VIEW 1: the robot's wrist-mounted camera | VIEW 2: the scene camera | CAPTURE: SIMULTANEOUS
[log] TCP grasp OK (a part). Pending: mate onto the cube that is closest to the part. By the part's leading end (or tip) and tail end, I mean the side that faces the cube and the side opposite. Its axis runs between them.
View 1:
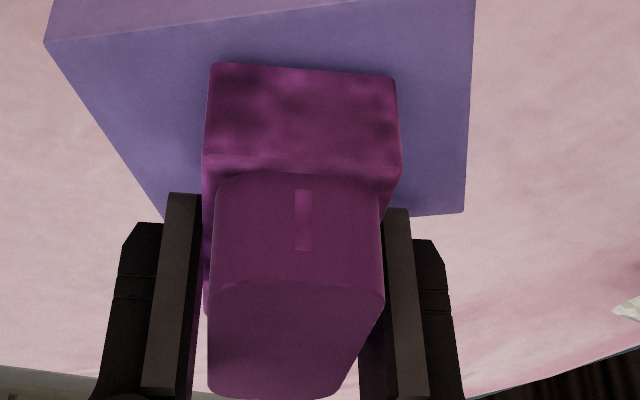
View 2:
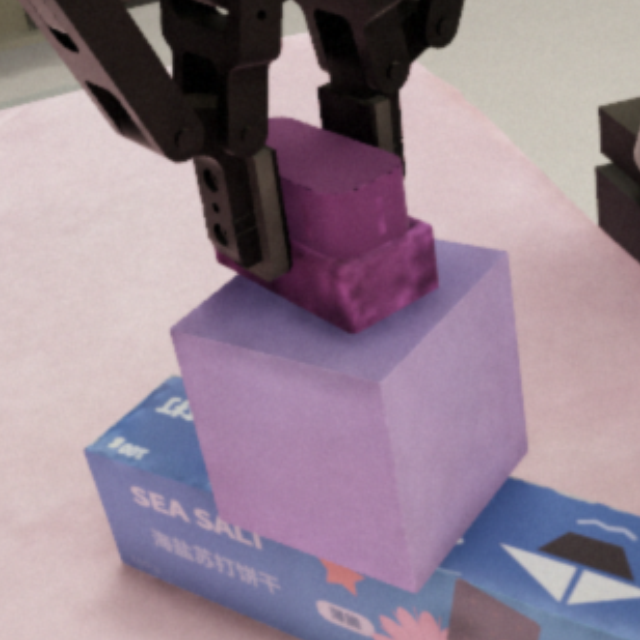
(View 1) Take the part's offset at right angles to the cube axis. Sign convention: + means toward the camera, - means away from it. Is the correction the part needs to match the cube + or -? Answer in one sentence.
The correction is +.
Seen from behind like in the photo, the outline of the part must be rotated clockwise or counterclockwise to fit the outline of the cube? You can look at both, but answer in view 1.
counterclockwise
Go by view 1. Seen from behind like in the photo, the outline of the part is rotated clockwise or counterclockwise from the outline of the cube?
clockwise
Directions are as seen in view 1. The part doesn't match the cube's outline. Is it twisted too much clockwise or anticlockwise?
clockwise
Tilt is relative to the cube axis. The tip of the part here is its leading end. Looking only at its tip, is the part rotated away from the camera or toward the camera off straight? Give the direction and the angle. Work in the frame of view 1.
Away from the camera, 2°
